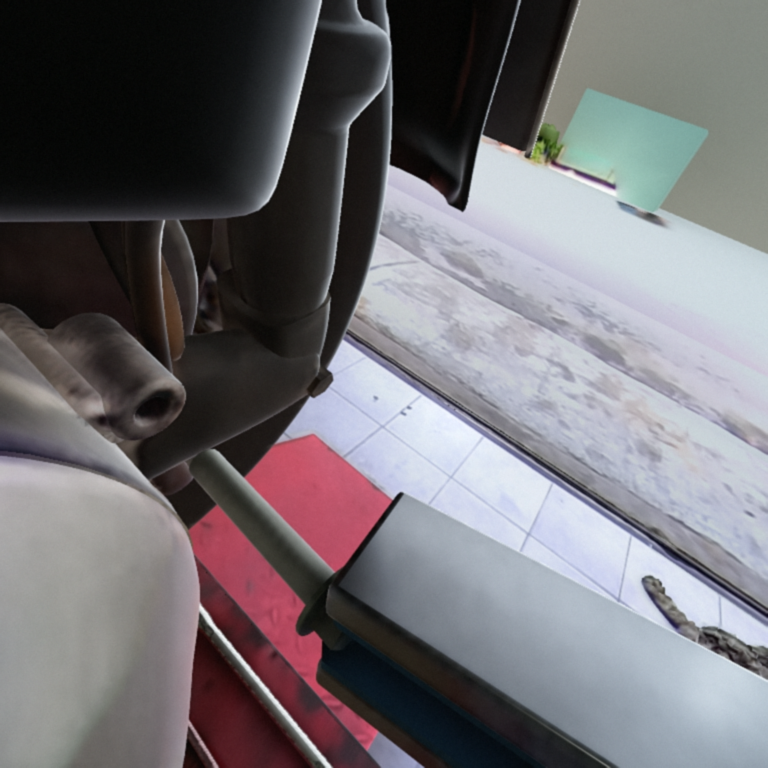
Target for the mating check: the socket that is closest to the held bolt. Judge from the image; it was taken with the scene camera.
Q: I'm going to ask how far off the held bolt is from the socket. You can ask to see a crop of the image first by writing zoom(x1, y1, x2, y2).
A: zoom(70, 400, 330, 660)
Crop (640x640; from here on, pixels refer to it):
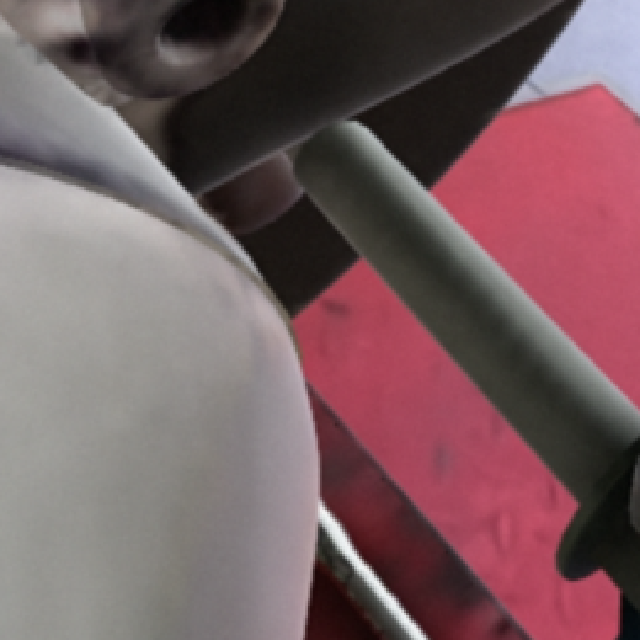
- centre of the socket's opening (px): (202, 28)
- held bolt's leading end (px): (327, 149)
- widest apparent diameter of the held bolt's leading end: 86 px
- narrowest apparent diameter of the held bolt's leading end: 49 px
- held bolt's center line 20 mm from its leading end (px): (491, 327)
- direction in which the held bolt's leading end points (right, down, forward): [-0.73, -0.50, 0.45]
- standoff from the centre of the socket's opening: 16.0 mm
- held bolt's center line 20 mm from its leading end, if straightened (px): (507, 331)
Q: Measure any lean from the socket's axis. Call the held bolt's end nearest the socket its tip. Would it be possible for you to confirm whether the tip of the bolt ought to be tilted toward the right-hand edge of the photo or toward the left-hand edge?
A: It ought to be tilted toward the left-hand edge.
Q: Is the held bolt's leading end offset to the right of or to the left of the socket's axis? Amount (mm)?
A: right, 0.2 mm
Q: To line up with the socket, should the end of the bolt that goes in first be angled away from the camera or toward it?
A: toward
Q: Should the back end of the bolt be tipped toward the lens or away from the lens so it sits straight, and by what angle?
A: Away from the lens, 7°
